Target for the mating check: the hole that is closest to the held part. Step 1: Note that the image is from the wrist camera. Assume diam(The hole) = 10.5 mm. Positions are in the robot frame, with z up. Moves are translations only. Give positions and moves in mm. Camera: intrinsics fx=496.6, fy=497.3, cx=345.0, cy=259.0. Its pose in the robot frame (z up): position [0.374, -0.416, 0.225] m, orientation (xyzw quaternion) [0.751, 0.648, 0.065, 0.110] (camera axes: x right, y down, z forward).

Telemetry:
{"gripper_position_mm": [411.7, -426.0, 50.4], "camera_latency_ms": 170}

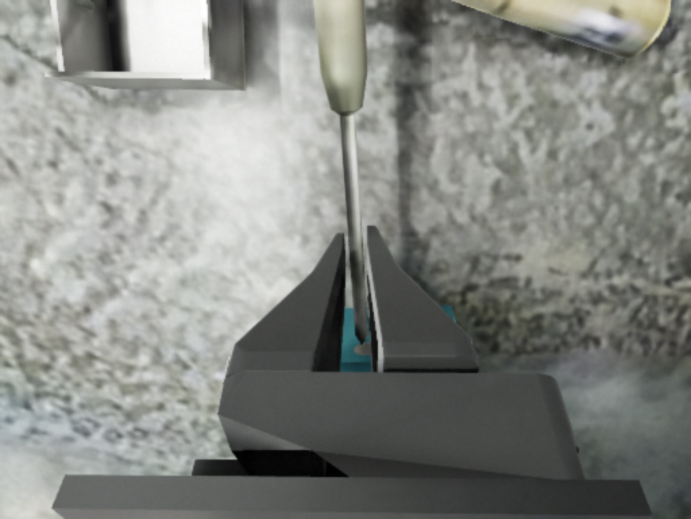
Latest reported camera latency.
170 ms
